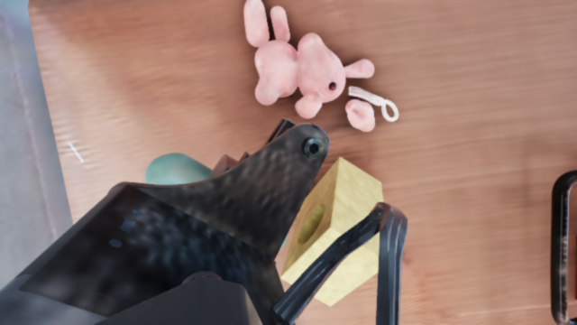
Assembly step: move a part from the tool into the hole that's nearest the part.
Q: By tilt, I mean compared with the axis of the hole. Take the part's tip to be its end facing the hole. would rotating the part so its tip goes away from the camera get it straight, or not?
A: no

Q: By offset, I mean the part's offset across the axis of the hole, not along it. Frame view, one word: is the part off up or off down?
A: down

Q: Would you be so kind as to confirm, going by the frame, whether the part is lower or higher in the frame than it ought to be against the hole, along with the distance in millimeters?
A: Lower, 15.7 mm
